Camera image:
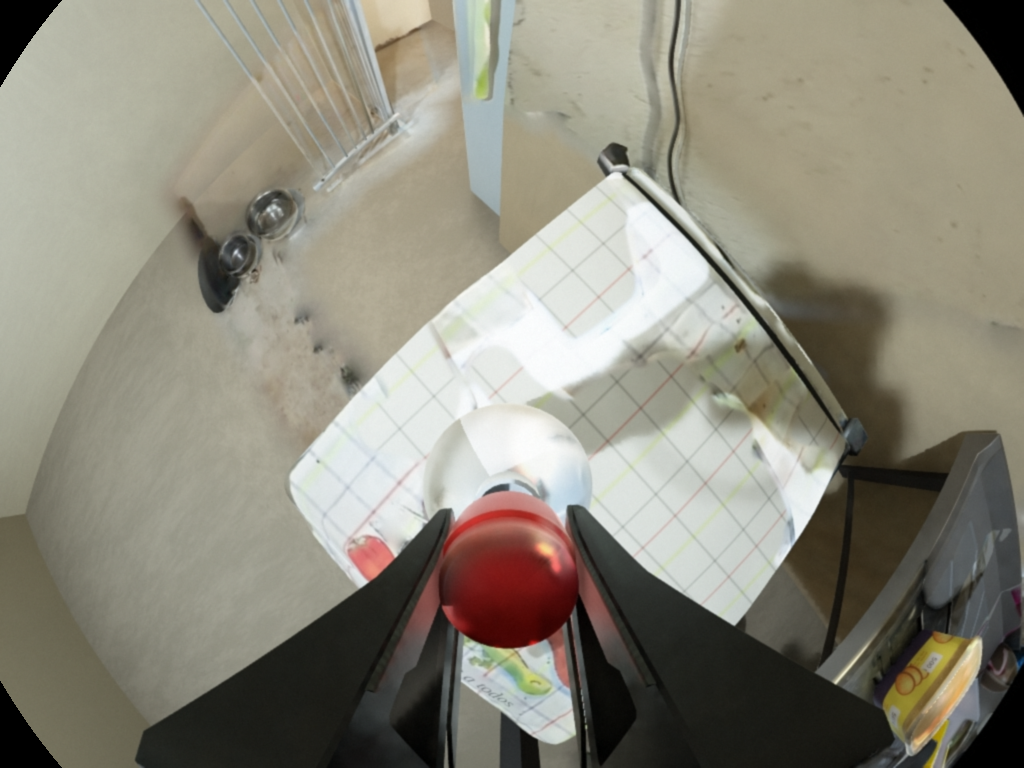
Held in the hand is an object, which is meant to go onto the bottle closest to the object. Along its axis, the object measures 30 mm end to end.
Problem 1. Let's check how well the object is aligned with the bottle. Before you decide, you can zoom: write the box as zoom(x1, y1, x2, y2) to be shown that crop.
zoom(410, 430, 610, 630)
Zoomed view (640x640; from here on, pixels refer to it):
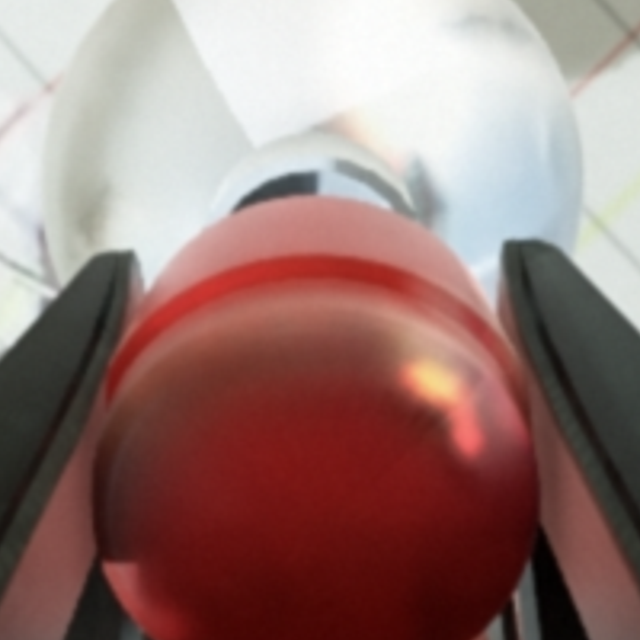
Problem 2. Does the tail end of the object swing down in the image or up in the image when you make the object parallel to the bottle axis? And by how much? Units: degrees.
0 degrees
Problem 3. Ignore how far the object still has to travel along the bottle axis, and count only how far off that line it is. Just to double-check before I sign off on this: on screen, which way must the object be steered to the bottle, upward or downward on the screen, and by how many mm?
Upward, 1.6 mm
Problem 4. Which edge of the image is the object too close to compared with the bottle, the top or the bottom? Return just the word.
bottom
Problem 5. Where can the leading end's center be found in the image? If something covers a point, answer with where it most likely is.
(316, 368)
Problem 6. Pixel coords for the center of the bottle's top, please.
(312, 267)
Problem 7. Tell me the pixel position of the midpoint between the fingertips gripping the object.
(314, 320)
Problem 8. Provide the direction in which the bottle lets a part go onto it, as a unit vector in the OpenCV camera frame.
[-0.01, 0.08, 1.00]
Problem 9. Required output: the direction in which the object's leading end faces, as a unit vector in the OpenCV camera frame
[-0.01, 0.08, 1.00]
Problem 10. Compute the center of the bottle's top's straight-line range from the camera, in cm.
12.7 cm
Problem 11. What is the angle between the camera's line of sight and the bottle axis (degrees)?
14 degrees
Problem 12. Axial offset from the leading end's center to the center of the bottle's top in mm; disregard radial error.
Can't tell exactly from nearly end-on: probably 16 to 30 mm. A side view would settle it.
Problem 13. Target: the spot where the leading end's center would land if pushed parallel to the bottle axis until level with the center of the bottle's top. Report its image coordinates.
(315, 283)
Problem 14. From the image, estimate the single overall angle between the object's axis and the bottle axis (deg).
0 degrees
